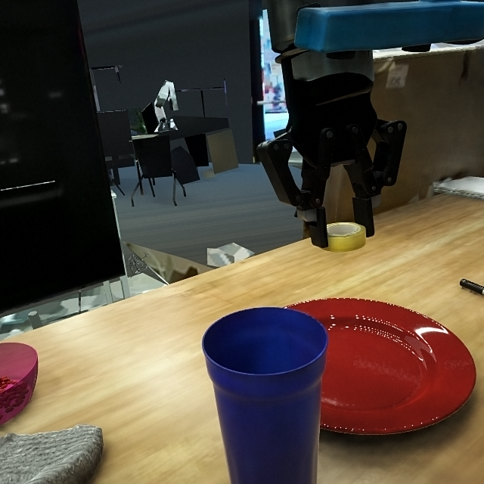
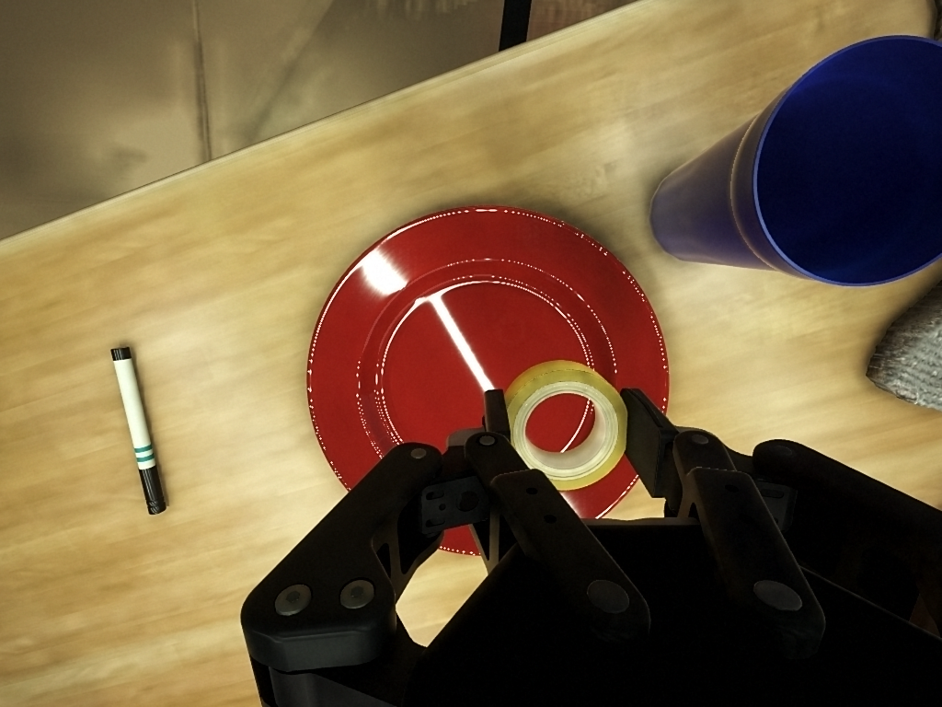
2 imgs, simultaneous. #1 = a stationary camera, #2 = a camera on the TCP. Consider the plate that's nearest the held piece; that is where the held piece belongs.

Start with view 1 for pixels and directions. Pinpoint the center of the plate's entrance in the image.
(349, 353)
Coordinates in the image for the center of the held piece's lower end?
(341, 243)
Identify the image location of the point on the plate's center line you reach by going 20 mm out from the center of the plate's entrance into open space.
(349, 338)
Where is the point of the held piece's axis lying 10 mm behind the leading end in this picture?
(341, 233)
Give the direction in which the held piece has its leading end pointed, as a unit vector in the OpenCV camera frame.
[0.13, 0.94, 0.32]
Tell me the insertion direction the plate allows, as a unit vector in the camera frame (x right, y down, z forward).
[0.07, 0.94, 0.32]
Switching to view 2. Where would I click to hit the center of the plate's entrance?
(484, 392)
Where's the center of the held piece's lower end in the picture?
(557, 417)
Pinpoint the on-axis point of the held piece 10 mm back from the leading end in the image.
(563, 427)
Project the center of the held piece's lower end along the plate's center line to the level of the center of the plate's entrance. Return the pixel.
(528, 346)
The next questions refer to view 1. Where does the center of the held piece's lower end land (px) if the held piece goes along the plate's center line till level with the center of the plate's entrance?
(341, 376)
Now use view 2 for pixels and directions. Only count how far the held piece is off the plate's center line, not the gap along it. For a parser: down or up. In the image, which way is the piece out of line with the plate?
up
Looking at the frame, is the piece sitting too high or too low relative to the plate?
Too high
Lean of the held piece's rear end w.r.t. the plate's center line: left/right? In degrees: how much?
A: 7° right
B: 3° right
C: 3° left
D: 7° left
B
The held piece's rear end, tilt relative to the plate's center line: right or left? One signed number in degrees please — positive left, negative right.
-3
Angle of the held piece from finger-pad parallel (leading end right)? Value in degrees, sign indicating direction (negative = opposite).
0
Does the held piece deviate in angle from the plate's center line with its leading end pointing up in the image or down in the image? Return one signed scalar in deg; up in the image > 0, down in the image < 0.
+1
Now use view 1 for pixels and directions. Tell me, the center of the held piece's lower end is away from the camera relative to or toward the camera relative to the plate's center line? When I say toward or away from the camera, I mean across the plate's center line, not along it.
toward
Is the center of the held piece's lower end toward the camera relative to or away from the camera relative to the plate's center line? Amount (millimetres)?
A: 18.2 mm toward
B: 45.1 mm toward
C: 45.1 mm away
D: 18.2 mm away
B
